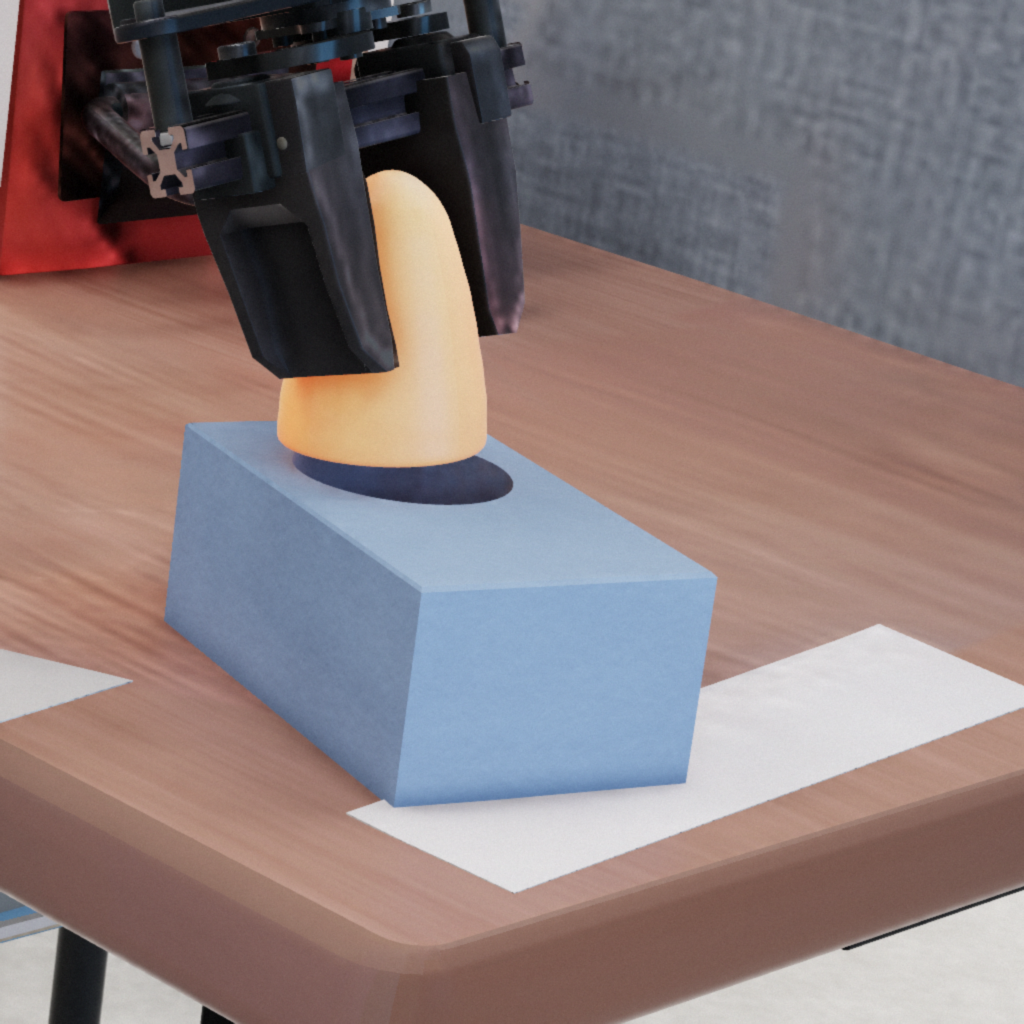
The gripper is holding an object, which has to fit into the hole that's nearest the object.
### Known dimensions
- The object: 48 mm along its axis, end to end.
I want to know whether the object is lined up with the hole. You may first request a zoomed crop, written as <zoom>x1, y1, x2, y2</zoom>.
<zoom>140, 50, 660, 570</zoom>
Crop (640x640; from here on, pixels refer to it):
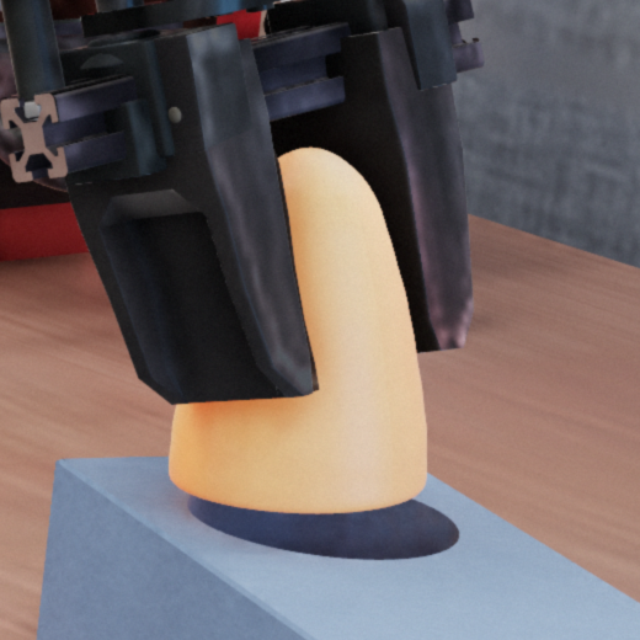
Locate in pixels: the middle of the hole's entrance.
[323, 517]
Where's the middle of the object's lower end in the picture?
[297, 481]
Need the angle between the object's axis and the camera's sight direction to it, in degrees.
74 deg
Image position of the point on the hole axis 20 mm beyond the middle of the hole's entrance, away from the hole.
[340, 380]
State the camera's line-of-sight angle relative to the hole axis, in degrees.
74 deg
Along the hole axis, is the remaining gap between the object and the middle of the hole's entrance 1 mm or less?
no
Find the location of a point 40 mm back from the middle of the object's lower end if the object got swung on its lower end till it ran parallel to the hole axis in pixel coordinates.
[332, 205]
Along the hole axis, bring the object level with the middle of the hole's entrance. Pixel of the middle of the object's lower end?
[293, 513]
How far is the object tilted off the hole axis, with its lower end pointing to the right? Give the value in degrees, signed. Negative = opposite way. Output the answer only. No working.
5
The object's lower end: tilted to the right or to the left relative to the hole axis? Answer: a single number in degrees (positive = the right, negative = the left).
5
